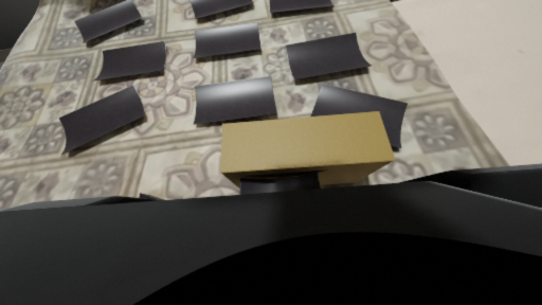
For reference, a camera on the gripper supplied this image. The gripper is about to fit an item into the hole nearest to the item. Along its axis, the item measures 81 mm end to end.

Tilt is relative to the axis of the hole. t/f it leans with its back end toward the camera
true
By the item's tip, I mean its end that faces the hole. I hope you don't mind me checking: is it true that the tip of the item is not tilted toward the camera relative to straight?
Yes
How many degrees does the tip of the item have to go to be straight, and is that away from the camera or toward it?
8°, toward the camera
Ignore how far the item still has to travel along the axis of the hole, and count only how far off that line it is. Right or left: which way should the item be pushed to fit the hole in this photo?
It should be pushed to the right.
